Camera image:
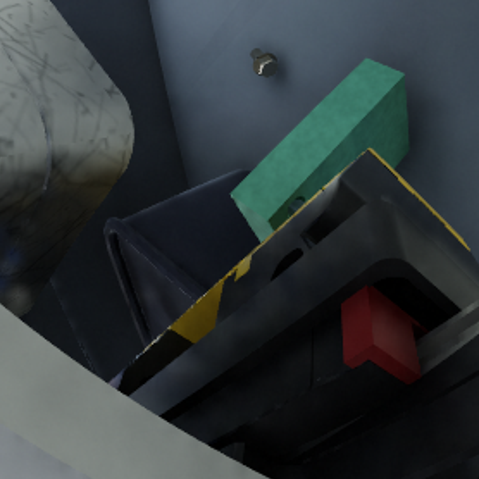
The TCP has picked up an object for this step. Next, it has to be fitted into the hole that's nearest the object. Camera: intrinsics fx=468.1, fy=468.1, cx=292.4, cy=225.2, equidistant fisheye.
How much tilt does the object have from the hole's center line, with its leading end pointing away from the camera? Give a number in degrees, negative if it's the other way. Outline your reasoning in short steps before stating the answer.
If it were straight, the object would be seen about 60° from end-on
It's seen about 50° from end-on
Its rear end leans 60 - 50 = 10° towards the camera, so its leading end points away from the camera
Answer: +10
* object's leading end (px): (295,208)
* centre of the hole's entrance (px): (296,207)
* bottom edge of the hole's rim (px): (289,218)
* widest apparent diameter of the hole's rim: 26 px
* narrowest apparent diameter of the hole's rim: 13 px
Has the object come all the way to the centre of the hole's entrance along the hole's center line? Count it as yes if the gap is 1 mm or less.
yes
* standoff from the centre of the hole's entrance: 0.7 mm
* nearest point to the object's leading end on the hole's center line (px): (298,208)
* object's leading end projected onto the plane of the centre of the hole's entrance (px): (293,207)
